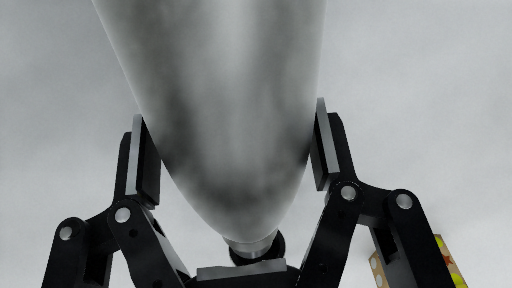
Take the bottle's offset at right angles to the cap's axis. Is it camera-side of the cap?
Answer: No.
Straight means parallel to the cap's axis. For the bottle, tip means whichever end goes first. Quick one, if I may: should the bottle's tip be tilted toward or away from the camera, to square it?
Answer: Toward
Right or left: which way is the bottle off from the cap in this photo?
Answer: It's off to the left.
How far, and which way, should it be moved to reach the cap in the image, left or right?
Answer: 4 mm right
